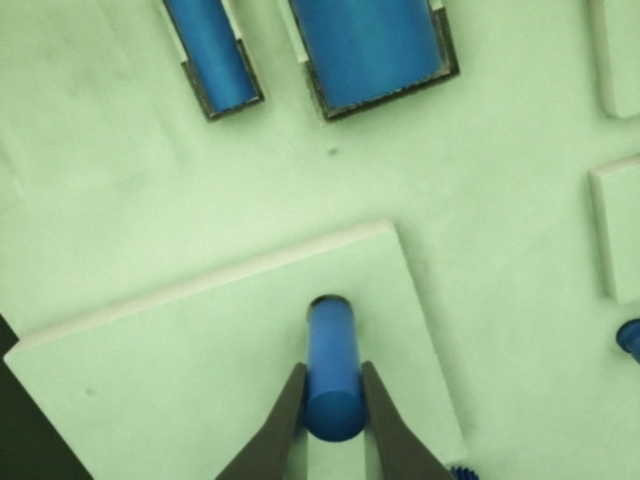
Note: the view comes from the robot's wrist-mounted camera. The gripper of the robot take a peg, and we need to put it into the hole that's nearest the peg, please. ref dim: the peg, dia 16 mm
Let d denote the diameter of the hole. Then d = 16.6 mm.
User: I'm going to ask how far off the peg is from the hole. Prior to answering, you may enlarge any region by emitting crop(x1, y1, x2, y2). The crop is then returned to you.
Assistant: crop(220, 240, 420, 440)
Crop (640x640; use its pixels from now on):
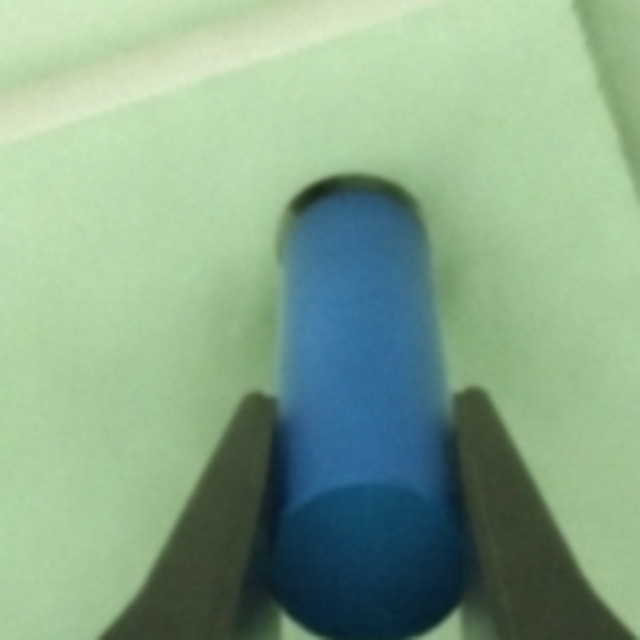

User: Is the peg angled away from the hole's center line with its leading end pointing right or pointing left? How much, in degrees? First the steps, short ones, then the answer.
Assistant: Leading end at (357, 254)
50 mm back along its center line: (369, 566)
If it were straight, that would be at (362, 613)
The difference has a component of 7.1 px right
At about 13.13 px/mm, that's 7.1 / 13.13 = 0.5 mm
Its rear end leans asin(0.5 / 50) = 1° that way, so its leading end points left
Final answer: 1° left

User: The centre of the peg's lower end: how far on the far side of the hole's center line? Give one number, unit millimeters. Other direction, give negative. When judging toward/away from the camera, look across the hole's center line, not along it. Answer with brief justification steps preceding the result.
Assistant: Leading end at (357, 254), hole at (354, 242)
Gap along the axis ≈ 1.9 mm
Pushed straight in, it lands at (357, 245)
Its miss has a component of 2.4 px farther from the camera
Scale that way ≈ 7.89 px/mm
Offset = 2.4 / 7.89 = 0.3 mm
Final answer: +0.3
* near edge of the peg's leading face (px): (356, 187)
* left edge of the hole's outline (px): (275, 243)
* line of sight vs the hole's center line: 32°
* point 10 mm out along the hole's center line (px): (354, 295)
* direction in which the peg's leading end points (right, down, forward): [0.01, -0.31, 0.95]
